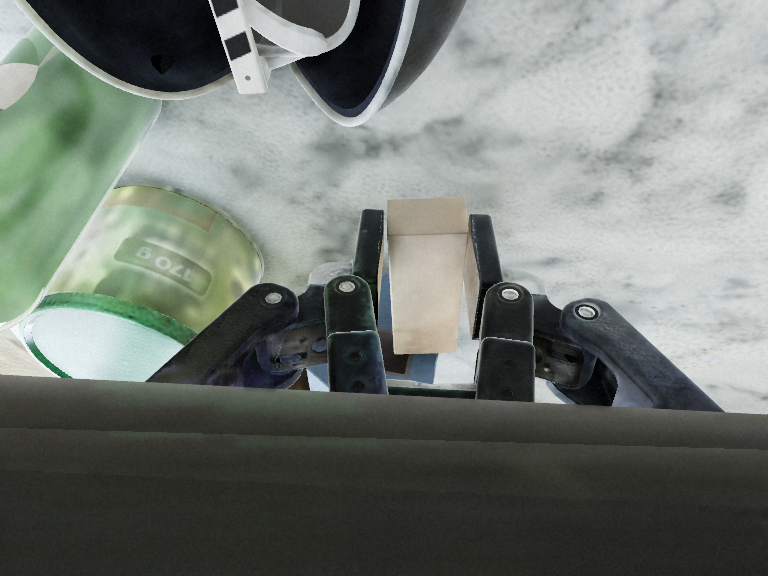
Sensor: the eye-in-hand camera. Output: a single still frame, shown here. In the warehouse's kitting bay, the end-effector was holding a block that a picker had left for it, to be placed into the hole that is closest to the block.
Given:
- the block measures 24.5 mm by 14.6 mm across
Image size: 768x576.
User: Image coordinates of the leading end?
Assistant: x=424, y=338
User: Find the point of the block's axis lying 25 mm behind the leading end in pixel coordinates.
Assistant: x=424, y=304
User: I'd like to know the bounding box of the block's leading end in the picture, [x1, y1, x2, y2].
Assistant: [393, 321, 456, 355]
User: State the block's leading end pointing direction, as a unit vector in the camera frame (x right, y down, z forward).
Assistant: [0.04, 0.56, 0.83]
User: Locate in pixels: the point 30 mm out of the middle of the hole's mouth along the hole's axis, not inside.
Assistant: x=376, y=309
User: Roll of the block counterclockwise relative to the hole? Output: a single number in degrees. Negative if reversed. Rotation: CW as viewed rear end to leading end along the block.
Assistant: 12.7
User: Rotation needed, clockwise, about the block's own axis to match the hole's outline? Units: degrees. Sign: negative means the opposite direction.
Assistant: 12.7
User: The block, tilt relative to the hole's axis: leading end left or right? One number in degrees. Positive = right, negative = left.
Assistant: 3.0
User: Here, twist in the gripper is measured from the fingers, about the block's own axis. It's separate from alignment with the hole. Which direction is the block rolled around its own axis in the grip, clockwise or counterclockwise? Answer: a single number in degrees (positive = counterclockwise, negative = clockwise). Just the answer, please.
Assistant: 3.3
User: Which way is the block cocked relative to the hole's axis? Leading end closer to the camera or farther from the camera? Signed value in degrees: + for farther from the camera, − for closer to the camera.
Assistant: 0.9
